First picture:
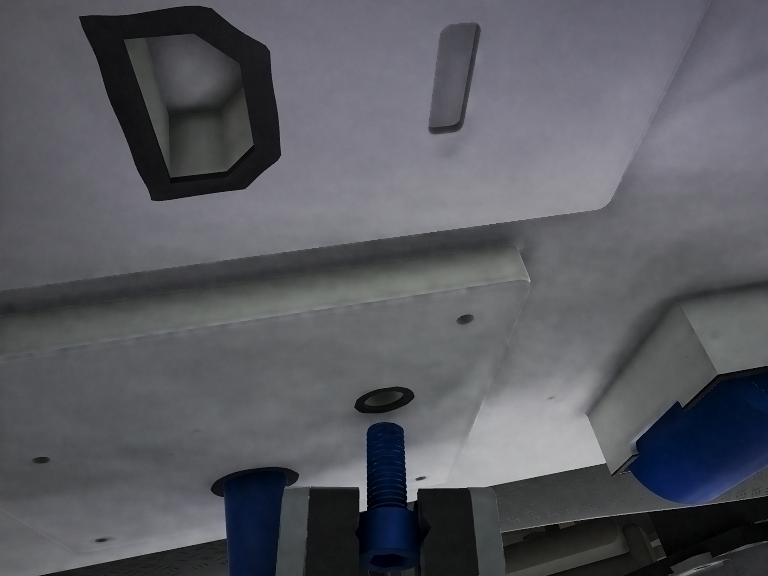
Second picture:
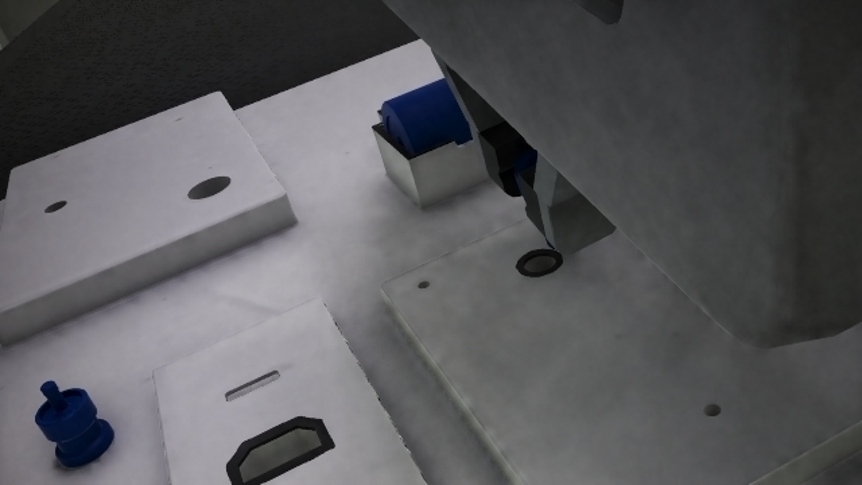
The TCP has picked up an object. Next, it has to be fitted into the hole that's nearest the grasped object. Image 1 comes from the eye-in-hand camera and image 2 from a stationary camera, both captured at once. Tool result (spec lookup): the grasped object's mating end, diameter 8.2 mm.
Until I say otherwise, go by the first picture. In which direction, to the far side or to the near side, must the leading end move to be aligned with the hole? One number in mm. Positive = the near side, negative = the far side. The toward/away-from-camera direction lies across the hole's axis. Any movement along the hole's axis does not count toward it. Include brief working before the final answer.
The first picture: leading end at (385, 430), hole at (384, 400)
The second picture: leading end at (562, 240), hole at (539, 262)
Let g be the gap along the axis, d the offset away from the first picture's camera, and s the offset to the right in the first picture
s ≈ -1.2 mm
In the first picture it looks 6.3 mm out along the axis: 0.92 g + 0.39 d = 6.3
In the second picture it looks 7.2 mm across the axis (right is positive): 0.87 d - 0.49 s = 7.2
Solving: g = 3.6 mm, d = 7.6 mm
So: +7.6

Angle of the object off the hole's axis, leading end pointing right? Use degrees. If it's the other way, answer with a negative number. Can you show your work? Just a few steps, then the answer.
Leading end at (385, 430)
20 mm back along its center line: (387, 520)
If it were straight, that would be at (405, 523)
The difference has a component of 16.1 px left
At about 5.01 px/mm, that's 16.1 / 5.01 = 3.2 mm
Its rear end leans asin(3.2 / 20) = 9° that way, so its leading end points right
So: +9

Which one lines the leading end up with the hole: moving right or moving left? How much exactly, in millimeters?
1.2 mm right

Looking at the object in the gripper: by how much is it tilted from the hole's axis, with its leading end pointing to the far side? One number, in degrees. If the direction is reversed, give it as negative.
+10
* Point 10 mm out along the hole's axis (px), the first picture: (394, 445)
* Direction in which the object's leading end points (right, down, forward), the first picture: [-0.02, -0.73, 0.68]
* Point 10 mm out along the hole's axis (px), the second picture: (532, 231)
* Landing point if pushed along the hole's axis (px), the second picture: (564, 251)
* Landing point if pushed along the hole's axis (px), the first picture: (381, 415)
